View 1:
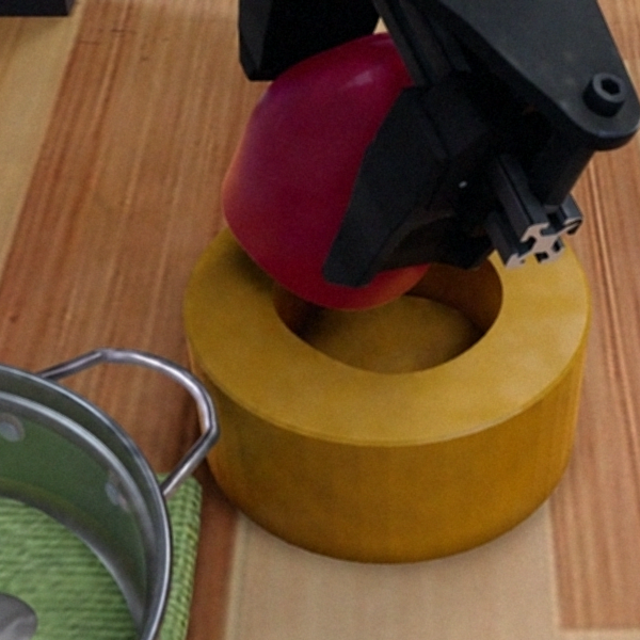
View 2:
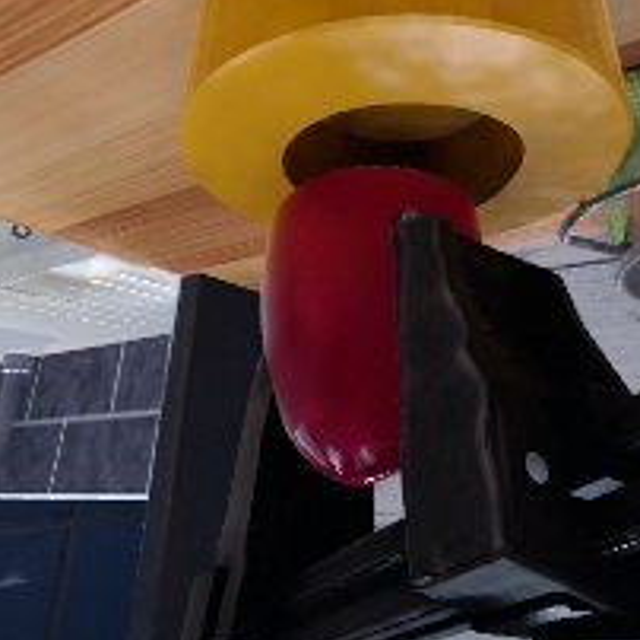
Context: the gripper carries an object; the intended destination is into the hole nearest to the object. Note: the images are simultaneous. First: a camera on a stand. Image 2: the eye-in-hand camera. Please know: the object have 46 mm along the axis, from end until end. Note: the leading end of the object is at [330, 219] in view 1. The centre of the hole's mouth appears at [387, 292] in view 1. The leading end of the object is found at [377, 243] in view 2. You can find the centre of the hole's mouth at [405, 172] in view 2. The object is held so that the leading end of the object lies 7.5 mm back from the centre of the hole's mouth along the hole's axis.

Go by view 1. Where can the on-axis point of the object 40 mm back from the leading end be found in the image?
[389, 69]
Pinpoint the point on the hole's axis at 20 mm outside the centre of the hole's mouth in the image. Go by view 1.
[386, 207]
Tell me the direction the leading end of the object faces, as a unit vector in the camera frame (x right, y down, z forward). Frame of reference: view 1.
[-0.29, 0.51, 0.81]
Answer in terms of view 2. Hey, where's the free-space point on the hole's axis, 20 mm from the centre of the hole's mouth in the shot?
[408, 281]
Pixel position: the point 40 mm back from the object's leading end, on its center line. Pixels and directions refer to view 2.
[381, 452]
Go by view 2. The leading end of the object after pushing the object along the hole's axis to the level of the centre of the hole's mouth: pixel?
[377, 209]
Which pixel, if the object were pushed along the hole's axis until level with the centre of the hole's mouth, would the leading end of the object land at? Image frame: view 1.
[331, 249]
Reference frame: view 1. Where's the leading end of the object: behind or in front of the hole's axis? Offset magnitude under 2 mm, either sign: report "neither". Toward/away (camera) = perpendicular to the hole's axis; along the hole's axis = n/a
Behind
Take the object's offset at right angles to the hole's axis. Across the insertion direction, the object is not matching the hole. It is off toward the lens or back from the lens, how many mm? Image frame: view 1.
Back from the lens, 13.0 mm.
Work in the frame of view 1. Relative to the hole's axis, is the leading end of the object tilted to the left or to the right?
Left
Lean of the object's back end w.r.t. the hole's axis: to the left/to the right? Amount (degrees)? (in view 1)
Right, 16°
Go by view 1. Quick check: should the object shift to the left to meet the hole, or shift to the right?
It should shift to the right.
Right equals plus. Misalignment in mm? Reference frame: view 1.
-10.3 mm
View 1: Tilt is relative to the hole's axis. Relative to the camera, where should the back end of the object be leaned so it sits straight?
Away from the camera
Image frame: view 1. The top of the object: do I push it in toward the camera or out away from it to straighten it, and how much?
Out away from the camera, 12 degrees
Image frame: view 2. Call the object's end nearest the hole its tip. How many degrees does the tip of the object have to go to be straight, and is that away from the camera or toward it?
20°, toward the camera
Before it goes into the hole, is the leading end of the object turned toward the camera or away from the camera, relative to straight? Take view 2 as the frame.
away
